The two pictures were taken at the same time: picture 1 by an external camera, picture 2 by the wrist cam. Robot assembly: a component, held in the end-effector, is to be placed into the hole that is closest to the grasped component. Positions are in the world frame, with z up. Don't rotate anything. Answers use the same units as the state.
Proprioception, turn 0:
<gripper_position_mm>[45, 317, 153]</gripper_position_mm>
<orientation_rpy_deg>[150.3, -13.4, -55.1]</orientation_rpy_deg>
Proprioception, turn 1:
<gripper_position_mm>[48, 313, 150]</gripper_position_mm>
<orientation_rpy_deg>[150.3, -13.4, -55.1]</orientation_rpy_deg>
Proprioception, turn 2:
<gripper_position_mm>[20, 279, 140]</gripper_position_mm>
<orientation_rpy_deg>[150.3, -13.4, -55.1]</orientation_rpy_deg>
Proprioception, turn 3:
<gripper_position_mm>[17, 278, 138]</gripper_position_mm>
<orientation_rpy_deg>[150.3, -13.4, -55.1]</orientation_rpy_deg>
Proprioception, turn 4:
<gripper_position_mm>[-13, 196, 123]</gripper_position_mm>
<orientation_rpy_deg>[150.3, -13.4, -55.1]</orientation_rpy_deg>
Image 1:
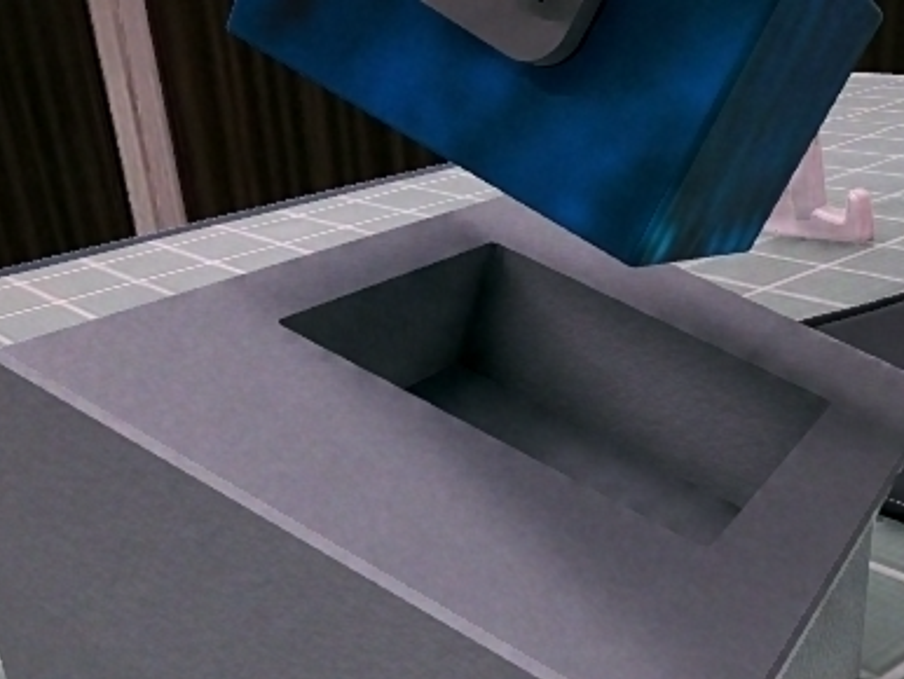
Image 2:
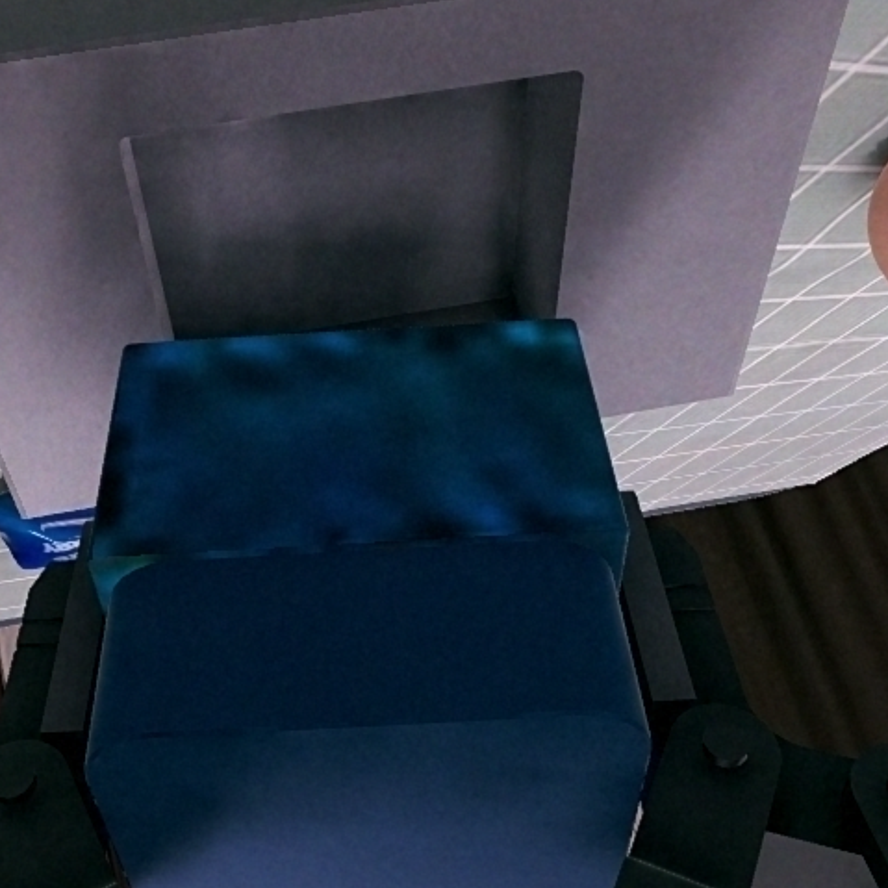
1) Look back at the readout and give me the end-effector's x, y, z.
[-13, 196, 123]

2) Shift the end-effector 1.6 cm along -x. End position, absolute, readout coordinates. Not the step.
[-29, 196, 123]
